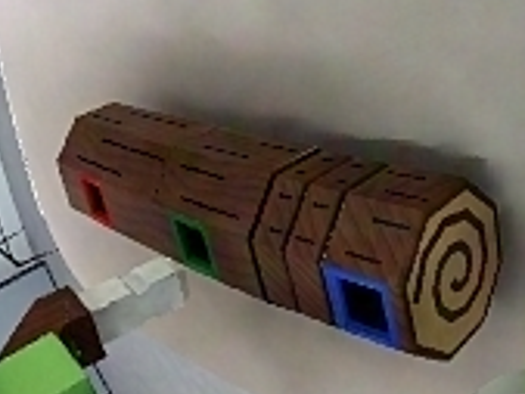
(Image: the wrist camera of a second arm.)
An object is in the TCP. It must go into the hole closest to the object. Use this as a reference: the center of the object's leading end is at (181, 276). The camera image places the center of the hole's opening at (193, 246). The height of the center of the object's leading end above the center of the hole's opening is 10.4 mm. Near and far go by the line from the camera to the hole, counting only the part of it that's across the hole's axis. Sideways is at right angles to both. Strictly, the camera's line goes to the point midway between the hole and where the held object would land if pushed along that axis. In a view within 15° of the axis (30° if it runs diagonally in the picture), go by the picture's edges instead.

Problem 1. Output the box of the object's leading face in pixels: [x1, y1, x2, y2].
[170, 256, 192, 296]
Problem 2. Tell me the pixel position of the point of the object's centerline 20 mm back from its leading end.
(127, 302)
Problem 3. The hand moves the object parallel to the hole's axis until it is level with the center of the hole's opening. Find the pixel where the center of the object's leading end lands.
(205, 261)
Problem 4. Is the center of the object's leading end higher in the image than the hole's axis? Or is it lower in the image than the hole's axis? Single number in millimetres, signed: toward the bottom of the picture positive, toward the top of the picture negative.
6.1
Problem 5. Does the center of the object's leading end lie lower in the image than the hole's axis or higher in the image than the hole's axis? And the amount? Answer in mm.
6.1 mm lower
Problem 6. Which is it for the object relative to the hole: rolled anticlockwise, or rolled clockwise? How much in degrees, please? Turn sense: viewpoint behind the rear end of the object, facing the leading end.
Unclear from this view: somewhere between 24° clockwise and 13° anticlockwise. A closer look or another angle would help.
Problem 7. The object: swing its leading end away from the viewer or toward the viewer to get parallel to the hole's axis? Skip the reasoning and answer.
away
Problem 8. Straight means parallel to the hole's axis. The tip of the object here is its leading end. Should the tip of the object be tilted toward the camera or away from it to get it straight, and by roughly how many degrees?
Away from the camera, 6°
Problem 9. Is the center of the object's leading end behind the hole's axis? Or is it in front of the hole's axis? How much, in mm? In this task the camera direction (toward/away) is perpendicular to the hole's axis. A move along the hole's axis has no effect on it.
Hard to tell from this view: probably between 7.0 mm in front and 3.0 mm behind. A closer look or another angle would help.
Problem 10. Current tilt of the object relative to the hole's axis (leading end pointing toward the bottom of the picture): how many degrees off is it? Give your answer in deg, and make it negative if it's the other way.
6
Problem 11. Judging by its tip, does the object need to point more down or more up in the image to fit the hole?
up
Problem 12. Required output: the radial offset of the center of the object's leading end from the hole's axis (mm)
6.4
